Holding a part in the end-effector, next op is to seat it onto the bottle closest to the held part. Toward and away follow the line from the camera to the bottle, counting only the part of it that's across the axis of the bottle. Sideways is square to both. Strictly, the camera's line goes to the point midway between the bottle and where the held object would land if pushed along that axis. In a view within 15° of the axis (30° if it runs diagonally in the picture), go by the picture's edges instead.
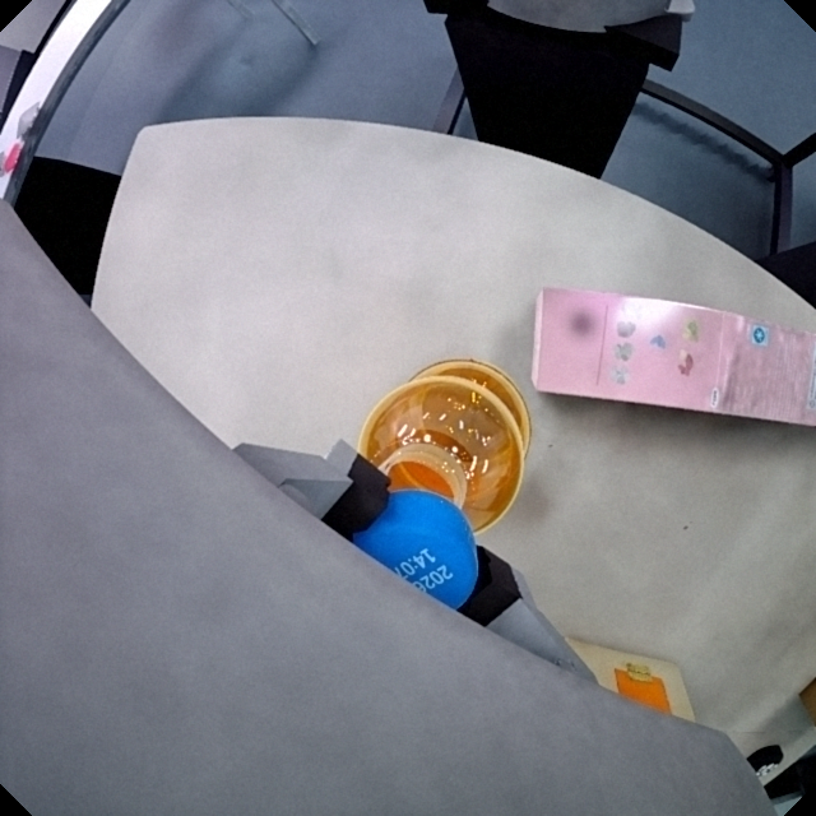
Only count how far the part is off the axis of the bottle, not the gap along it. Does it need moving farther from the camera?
No.
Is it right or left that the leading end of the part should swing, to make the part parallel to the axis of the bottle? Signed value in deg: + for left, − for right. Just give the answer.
-14.0
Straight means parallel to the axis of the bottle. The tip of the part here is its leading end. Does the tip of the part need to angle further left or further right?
Further right
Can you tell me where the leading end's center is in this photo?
[412, 542]
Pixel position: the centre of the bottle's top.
[414, 498]
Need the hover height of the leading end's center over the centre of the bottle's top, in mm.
16.8
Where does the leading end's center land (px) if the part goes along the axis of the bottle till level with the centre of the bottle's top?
[428, 512]
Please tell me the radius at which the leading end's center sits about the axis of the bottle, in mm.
5.4
